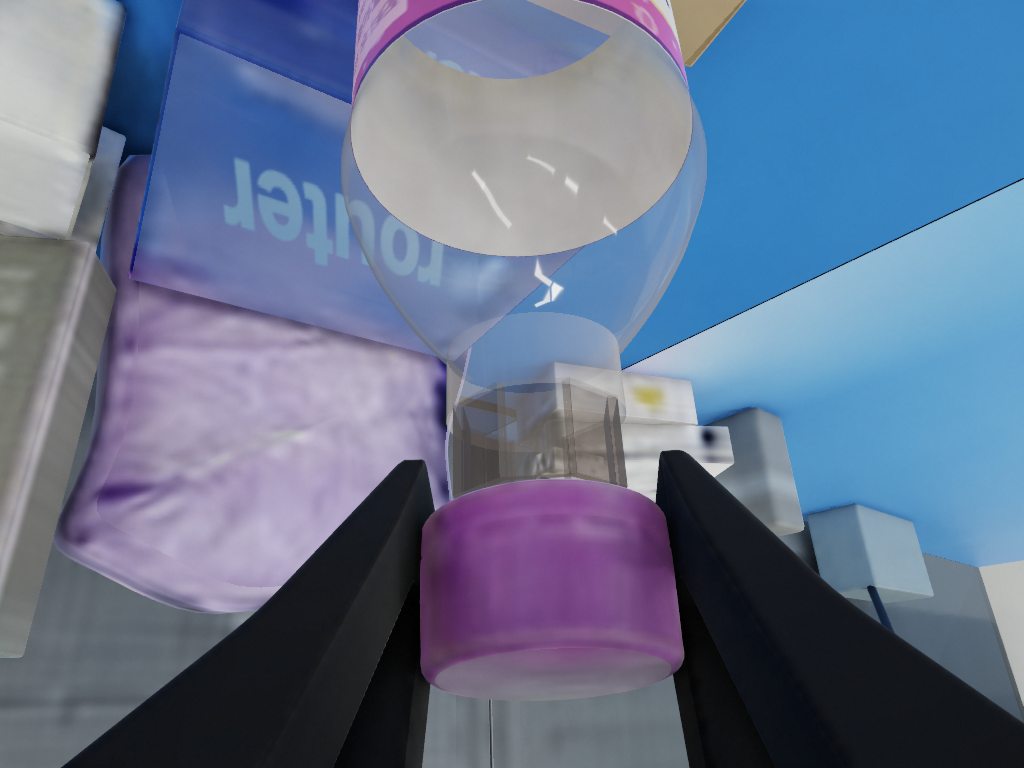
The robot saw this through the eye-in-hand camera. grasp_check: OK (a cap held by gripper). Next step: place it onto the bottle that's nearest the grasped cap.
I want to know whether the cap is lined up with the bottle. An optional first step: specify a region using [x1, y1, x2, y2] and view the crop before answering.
[410, 320, 800, 710]
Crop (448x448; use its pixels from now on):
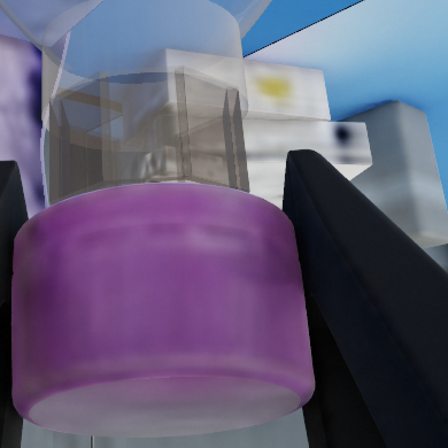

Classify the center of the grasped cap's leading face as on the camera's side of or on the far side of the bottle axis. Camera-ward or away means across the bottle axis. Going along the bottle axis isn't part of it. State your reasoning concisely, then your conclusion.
Leading end at [153, 244], bottle at [150, 207]
Gap along the axis ≈ 6.2 mm
Pushed straight on, it lands at [149, 189]
Its miss has a component of 18.6 px towards the camera
Scale that way ≈ 2.45 px/mm
Offset = 18.6 / 2.45 = 7.6 mm
=> Camera's side

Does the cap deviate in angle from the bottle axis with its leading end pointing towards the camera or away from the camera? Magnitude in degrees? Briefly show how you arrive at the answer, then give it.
If it were straight, the cap would be seen about 77° from end-on
It's seen about 68° from end-on
Its tail end leans 77 - 68 = 9° towards the camera, so its leading end points away from the camera
=> 9 degrees away

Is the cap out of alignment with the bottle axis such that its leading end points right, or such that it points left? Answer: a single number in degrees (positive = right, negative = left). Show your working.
Leading end at [153, 244]
10 mm back along its center line: [159, 337]
If it were straight, that would be at [158, 340]
The difference has a component of 0.6 px right
At about 9.81 px/mm, that's 0.6 / 9.81 = 0.1 mm
Its tail end leans asin(0.1 / 10) = 1° that way, so its leading end points left
=> -1
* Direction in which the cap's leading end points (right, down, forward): [-0.04, -0.82, 0.57]
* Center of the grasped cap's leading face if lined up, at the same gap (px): [153, 259]
